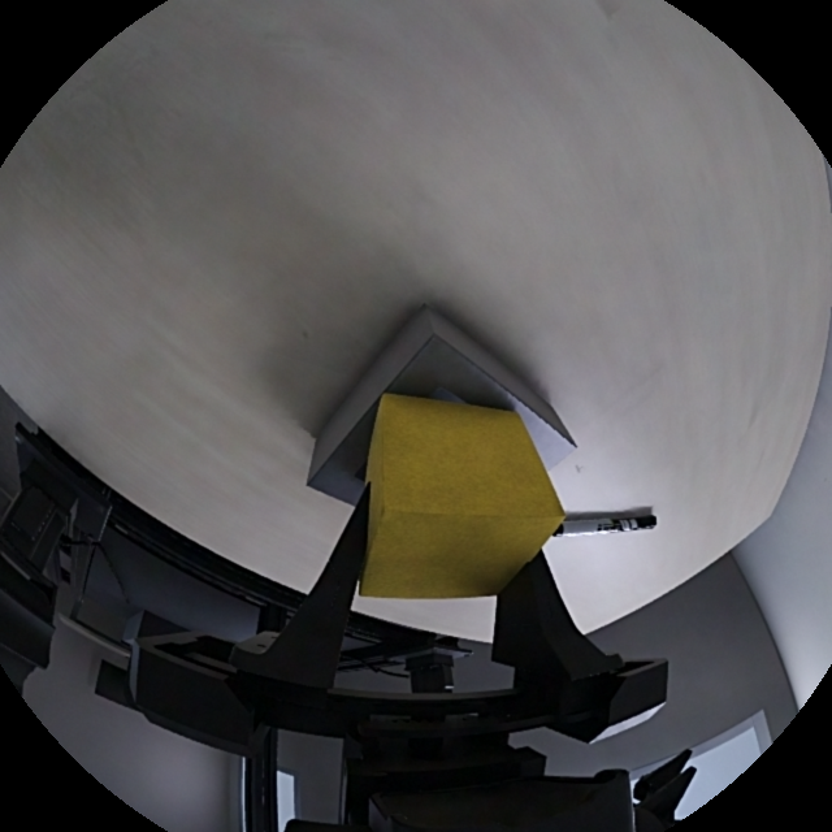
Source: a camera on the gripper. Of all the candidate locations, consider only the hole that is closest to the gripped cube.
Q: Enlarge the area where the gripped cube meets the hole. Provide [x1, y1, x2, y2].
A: [260, 230, 690, 660]
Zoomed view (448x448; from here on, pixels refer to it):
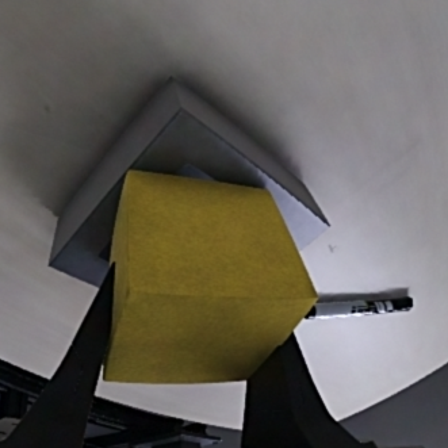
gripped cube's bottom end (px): [183, 233]
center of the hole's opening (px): [193, 244]
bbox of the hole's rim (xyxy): [95, 159, 288, 300]
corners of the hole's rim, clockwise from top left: [186, 159], [288, 229], [198, 300], [95, 256]
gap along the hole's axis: 1 mm
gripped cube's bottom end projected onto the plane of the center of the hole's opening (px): [183, 232]
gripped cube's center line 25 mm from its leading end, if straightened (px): [191, 276]

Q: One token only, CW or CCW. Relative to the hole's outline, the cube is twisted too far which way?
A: CCW

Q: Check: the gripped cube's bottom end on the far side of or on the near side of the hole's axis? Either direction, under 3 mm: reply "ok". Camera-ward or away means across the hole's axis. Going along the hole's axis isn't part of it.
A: near side

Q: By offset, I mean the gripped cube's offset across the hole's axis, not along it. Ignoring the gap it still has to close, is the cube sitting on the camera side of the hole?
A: Yes

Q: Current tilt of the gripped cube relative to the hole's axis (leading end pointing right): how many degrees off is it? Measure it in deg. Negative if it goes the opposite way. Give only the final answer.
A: 0.8
